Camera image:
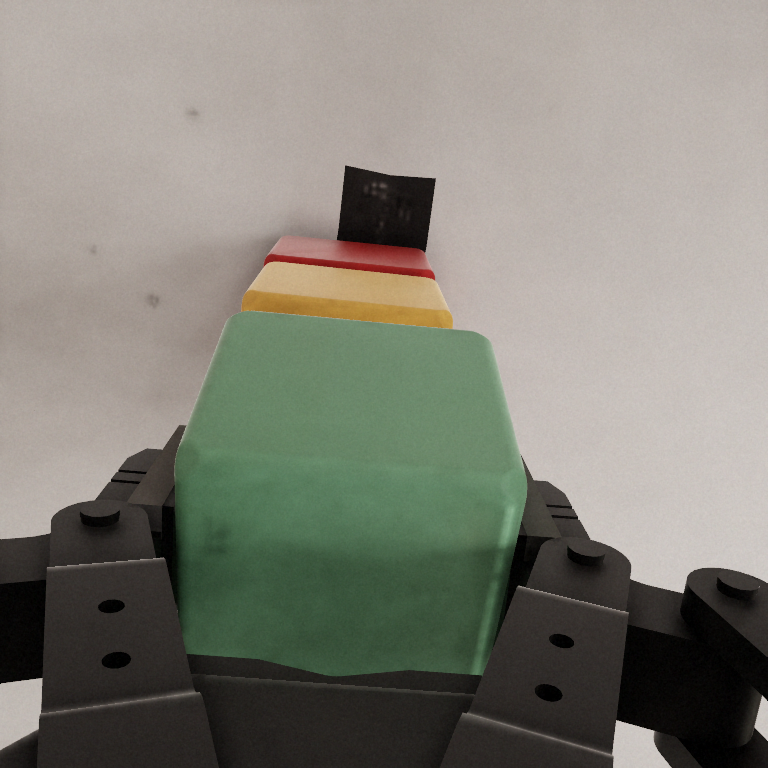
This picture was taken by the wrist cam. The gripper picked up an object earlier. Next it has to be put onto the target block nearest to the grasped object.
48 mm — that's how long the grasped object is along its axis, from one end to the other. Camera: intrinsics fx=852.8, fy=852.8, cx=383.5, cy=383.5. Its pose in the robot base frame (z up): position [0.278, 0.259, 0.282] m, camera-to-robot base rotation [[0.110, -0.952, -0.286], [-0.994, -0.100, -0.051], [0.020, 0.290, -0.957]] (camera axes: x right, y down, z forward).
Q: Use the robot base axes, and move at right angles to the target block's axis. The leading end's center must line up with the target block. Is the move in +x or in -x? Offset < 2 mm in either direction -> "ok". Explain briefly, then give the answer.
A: Move right ≈ -2.9 mm, along [0.03, -1.00, 0.00]
Move away from the camera ≈ 5.4 mm, along [-1.00, -0.03, 0.00]
x: -2.9 × 0.03 + 5.4 × -1.0 = -5.5 mm
Answer: -x
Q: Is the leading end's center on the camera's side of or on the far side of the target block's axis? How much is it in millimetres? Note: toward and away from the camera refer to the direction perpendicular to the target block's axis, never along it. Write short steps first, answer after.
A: Leading end at [350, 428], target block at [338, 404]
Gap along the axis ≈ 30.4 mm
Pushed straight on, it lands at [353, 383]
Its miss has a component of 22.4 px towards the camera
Scale that way ≈ 4.17 px/mm
Offset = 22.4 / 4.17 = 5.4 mm
Answer: 5.4 mm to the camera's side
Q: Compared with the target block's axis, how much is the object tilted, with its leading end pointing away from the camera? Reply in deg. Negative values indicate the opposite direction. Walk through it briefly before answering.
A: Leading end at [350, 428]
30 mm back along its center line: [344, 526]
If it were straight, that would be at [347, 492]
The difference has a component of 36.4 px away from the camera
At about 5.67 px/mm, that's 36.4 / 5.67 = 6.4 mm
Its tail end leans asin(6.4 / 30) = 12° that way, so its leading end points towards the camera
Answer: -12
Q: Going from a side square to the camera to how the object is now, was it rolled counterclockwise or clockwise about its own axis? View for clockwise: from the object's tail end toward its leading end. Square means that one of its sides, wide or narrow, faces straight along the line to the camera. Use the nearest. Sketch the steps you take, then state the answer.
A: Across its leading end, its midline runs from [228, 418] to [471, 439]
Square to the camera, that would run from [228, 421] to [472, 435]
So it's rolled about 2° clockwise
Answer: clockwise
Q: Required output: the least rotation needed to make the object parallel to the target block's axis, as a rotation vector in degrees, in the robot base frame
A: [0, 12, 0]
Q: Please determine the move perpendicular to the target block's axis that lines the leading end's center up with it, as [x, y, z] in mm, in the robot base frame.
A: [-5.4, 2.7, 0.0]
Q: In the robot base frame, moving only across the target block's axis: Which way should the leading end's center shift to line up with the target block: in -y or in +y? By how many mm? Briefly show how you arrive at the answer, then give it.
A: Move right ≈ -2.9 mm, along [0.03, -1.00, 0.00]
Move away from the camera ≈ 5.4 mm, along [-1.00, -0.03, 0.00]
y: -2.9 × -1.0 + 5.4 × -0.03 = 2.7 mm
Answer: 2.7 mm +y
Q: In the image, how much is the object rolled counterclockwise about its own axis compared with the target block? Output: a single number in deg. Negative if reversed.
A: 1
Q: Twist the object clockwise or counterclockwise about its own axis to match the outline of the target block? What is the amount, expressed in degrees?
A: 1° clockwise
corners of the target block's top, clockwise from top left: [242, 293], [454, 315], [427, 507], [229, 489]
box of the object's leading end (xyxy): [226, 305, 491, 534]
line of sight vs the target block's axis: 18°
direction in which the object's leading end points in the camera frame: [0.00, -0.49, 0.87]
